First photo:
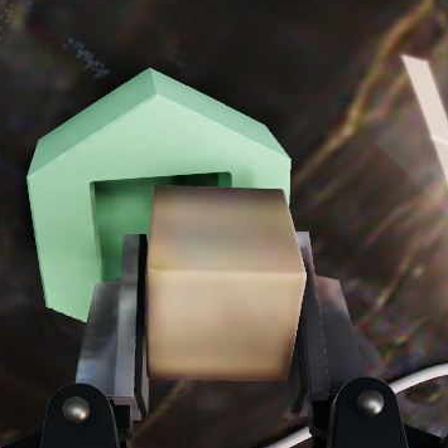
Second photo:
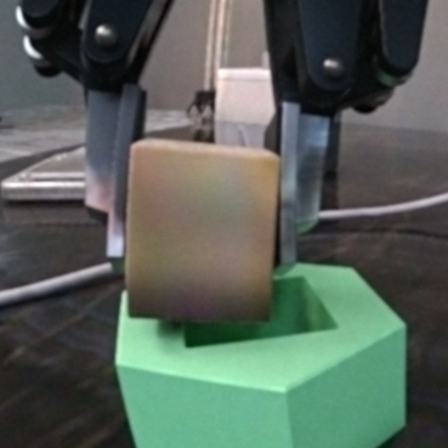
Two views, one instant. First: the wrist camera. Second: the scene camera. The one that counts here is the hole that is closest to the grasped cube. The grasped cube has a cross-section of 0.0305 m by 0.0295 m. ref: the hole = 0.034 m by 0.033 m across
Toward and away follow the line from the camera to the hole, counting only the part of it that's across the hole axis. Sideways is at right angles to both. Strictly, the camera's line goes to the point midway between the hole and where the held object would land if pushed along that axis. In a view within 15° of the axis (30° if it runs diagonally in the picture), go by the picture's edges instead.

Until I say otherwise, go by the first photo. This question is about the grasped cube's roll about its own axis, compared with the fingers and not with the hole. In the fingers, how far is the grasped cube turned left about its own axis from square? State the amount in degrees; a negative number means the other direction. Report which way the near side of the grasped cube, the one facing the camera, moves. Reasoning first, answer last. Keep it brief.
Across its leading end, its midline runs from (153, 236) to (277, 239)
Square in the fingers, that would run from (153, 239) to (278, 236)
So it's rolled about 3° right
Final answer: -3
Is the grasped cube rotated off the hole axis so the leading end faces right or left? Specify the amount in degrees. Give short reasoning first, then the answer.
Leading end at (215, 238)
30 mm back along its center line: (221, 319)
If it were straight, that would be at (239, 306)
The difference has a component of 20.0 px left
At about 4.92 px/mm, that's 20.0 / 4.92 = 4.1 mm
Its tail end leans asin(4.1 / 30) = 8° that way, so its leading end points right
Final answer: 8° right
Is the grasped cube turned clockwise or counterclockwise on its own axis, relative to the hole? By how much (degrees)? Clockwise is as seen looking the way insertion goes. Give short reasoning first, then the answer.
Across its leading end, its midline runs from (153, 236) to (277, 239)
Matched to the hole, that would run from (153, 239) to (278, 236)
So it's rolled about 3° clockwise
Final answer: 3° clockwise
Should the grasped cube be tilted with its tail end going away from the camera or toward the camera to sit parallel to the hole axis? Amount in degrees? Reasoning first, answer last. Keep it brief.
If it were straight, the grasped cube would be seen about 29° from end-on
It's seen about 34° from end-on
Its tail end leans 34 - 29 = 5° away from the camera, so its leading end points toward the camera
Final answer: 5° toward
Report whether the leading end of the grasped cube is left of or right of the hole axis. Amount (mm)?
12.3 mm right
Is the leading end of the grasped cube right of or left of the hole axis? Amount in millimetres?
12.3 mm right
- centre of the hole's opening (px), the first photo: (163, 237)
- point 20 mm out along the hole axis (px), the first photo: (171, 280)
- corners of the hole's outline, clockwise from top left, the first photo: (88, 181), (231, 171), (231, 287), (101, 298)
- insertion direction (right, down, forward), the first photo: [-0.13, -0.37, 0.92]
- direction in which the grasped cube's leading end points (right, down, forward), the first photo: [-0.01, -0.47, 0.88]
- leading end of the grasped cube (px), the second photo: (198, 300)
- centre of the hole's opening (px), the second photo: (251, 307)
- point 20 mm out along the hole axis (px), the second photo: (246, 223)
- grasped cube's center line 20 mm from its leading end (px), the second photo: (201, 211)
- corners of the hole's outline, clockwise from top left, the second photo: (177, 288), (303, 275), (340, 328), (184, 349)
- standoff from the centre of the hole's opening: 3.3 mm
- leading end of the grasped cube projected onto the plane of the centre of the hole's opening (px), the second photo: (199, 314)
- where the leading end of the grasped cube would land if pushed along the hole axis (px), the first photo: (213, 232)
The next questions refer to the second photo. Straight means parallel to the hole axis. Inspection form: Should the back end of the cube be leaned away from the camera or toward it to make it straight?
The back end should be leaned 6° toward the camera.
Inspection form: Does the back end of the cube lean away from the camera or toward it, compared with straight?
The back end leans 6° away from the camera.
